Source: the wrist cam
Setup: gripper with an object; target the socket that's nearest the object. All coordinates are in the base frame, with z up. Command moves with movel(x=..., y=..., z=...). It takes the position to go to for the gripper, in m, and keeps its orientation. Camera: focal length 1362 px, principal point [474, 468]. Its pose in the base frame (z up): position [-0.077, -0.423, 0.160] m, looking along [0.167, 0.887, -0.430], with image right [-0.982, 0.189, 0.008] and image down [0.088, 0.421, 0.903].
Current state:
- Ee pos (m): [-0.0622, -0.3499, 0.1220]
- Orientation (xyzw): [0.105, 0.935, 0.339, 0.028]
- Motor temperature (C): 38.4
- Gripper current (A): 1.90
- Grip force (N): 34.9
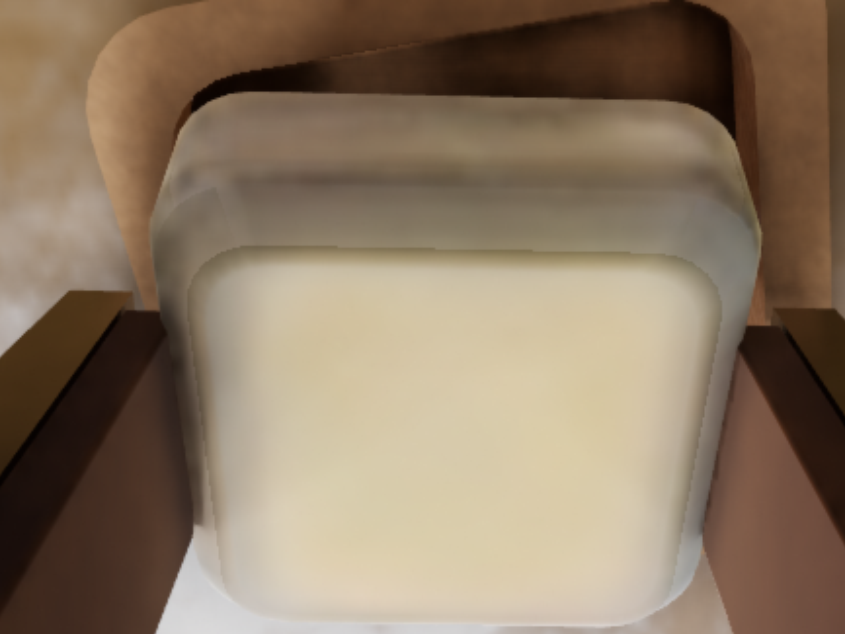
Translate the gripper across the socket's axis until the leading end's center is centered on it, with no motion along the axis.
movel(x=-0.0646, y=-0.3489, z=0.1223)

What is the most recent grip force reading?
34.9 N

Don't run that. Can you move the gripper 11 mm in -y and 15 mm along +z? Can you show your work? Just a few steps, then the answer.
Now at [-0.0622, -0.3499, 0.1220]
Move by [0.0000, -0.0110, 0.0150]
x: -0.0622 + 0.0000 = -0.0622
y: -0.3499 - 0.0110 = -0.3609
z: 0.1220 + 0.0150 = 0.1370
Final answer: movel(x=-0.0622, y=-0.3609, z=0.1370)
